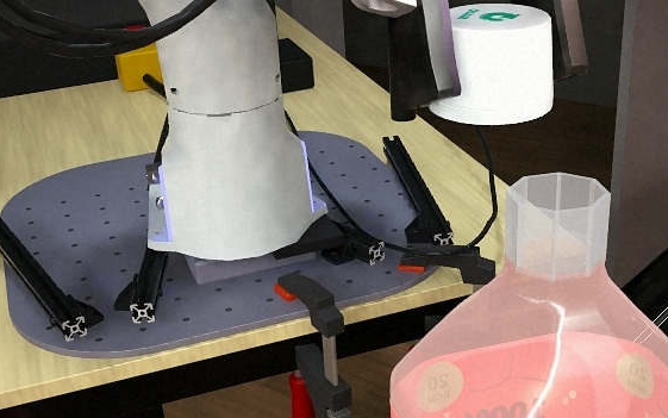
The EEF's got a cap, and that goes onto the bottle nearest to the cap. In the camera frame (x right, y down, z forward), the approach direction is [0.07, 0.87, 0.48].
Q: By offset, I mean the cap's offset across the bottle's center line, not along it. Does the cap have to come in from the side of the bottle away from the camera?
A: Yes

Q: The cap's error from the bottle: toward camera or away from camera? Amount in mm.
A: Away from camera, 5.7 mm.

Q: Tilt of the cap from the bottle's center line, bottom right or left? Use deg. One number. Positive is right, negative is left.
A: -1

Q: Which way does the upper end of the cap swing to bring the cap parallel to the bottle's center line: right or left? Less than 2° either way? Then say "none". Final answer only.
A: none
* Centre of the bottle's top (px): (557, 191)
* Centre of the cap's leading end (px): (489, 104)
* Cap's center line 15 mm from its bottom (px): (491, 48)
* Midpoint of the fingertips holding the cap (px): (493, 94)
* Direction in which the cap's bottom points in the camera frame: [0.04, 0.87, 0.49]
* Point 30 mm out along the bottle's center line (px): (562, 82)

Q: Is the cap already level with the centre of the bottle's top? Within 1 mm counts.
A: No
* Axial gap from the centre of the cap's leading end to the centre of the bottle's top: 22.5 mm
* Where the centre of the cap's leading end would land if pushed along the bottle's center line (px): (488, 182)
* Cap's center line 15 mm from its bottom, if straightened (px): (490, 48)
